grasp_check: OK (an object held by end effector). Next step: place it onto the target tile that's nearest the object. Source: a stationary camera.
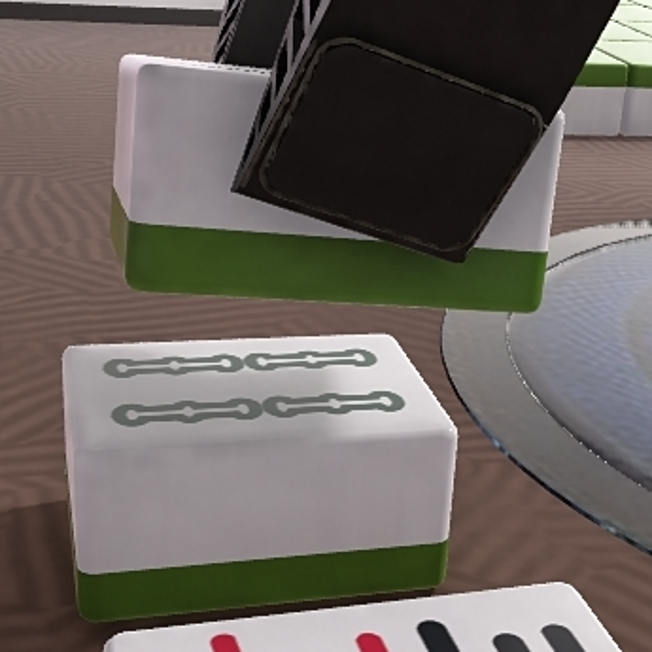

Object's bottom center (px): [315, 277]
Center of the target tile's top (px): [253, 383]
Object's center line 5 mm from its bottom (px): [319, 239]
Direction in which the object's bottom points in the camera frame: [-0.11, 0.96, 0.24]
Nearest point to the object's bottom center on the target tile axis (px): [256, 257]
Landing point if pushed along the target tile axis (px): [310, 406]

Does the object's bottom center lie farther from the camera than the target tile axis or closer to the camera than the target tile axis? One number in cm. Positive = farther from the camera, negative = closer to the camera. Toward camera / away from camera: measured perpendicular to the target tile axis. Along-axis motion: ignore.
-0.69

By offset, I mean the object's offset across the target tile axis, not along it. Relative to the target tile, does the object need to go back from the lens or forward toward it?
Back from the lens, 6.9 mm.

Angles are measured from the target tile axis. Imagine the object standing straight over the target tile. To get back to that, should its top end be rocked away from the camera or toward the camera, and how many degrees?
Toward the camera, 10 degrees.

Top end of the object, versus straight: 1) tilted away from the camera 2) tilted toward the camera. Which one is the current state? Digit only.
1

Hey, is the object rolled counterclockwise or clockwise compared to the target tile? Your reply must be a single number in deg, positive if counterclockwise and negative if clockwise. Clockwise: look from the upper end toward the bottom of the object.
-1

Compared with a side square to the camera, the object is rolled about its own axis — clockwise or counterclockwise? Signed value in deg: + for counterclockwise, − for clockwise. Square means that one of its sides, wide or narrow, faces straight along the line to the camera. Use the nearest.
+12

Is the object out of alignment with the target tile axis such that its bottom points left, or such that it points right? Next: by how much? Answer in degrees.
3° left

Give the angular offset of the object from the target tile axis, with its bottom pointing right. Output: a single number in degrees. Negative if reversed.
-3

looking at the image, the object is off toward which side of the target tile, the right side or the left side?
the right side
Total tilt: 10°
